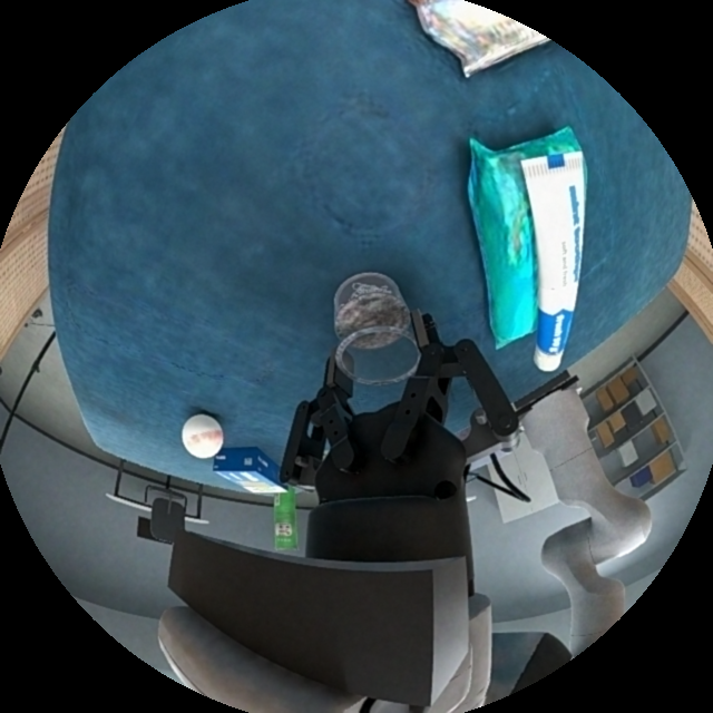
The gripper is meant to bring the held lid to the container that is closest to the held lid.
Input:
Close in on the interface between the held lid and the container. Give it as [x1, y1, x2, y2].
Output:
[320, 250, 480, 410]
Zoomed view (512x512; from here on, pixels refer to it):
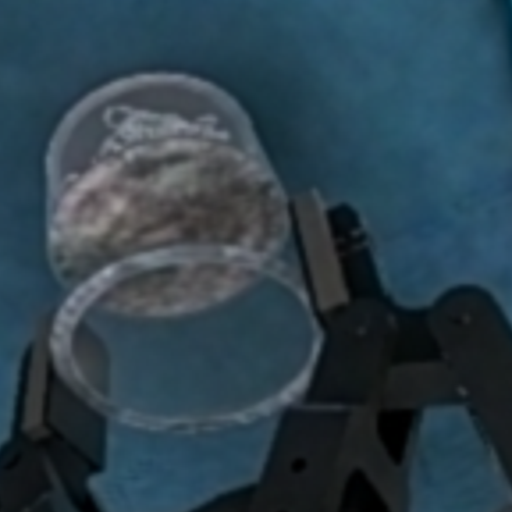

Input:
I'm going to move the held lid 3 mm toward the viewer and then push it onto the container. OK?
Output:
Not yet. Tilt the held lid's back end 6° to the right, pivoting on its leading end. Then make that move, and slide it straight on.

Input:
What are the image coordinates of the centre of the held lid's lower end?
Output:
(192, 330)

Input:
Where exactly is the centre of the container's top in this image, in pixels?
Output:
(169, 236)

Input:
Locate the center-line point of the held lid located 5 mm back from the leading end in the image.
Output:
(193, 347)

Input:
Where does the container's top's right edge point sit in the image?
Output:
(289, 209)

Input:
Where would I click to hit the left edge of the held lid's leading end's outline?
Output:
(58, 348)

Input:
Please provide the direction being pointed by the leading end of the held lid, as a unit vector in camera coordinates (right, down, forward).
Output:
[0.00, -0.76, 0.65]

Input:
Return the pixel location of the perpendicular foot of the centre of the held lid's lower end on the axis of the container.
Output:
(189, 321)

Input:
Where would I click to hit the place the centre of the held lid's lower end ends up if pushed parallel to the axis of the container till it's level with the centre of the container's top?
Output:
(172, 244)
